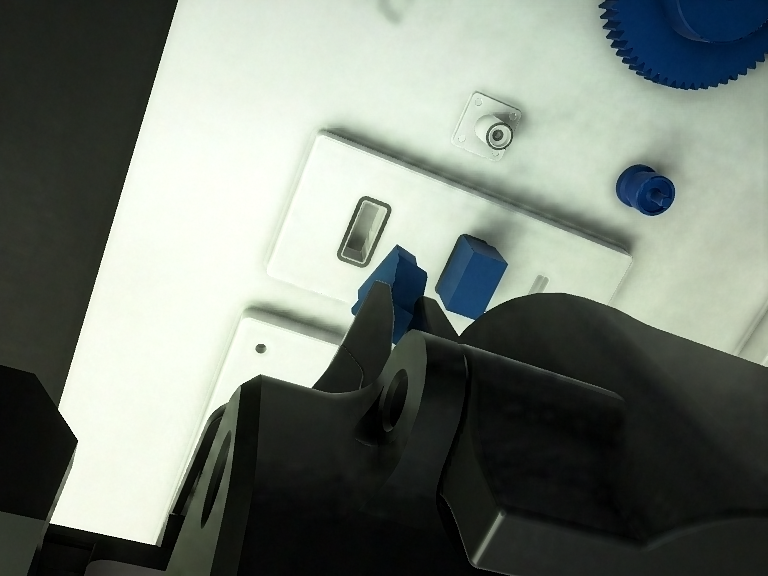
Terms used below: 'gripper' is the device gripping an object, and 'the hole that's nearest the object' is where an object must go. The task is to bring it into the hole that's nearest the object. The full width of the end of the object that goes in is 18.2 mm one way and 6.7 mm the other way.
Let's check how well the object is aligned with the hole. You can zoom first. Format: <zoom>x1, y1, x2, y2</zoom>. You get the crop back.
<zoom>260, 180, 450, 370</zoom>
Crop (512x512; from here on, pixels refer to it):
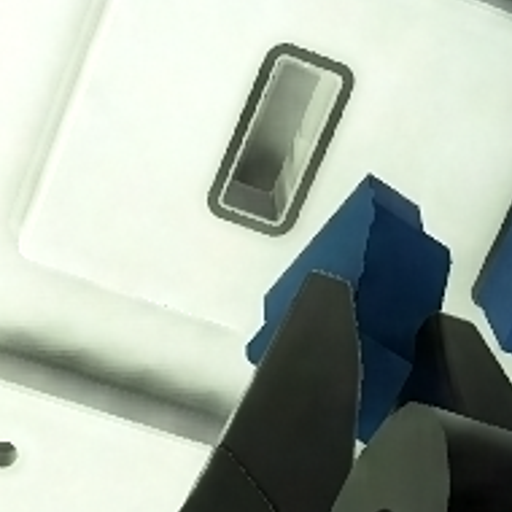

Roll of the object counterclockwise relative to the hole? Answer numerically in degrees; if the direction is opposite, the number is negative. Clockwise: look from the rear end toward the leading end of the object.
-14

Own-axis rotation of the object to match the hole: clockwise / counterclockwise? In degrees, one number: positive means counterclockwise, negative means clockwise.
14

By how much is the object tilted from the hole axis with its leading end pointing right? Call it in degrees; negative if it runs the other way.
5

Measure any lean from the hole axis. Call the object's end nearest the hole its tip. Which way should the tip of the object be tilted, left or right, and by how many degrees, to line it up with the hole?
Left, 5 degrees

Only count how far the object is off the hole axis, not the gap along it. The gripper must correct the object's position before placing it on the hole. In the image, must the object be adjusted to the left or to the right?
To the left

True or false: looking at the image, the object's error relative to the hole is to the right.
True

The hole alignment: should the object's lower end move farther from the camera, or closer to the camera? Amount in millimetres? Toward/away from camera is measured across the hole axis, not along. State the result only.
Closer, 2 mm

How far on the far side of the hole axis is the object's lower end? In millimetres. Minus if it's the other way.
2

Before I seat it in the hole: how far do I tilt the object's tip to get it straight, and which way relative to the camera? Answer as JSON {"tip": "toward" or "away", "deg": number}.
{"tip": "away", "deg": 6}

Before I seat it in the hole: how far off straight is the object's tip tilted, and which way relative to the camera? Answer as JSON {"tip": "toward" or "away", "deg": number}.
{"tip": "toward", "deg": 6}

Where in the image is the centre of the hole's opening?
(280, 141)

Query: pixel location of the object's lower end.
(340, 252)

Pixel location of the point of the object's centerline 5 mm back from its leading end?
(343, 275)

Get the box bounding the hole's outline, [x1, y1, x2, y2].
[221, 57, 340, 223]

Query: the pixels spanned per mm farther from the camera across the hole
7.9

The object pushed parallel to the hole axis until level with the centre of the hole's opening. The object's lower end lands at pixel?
(308, 150)
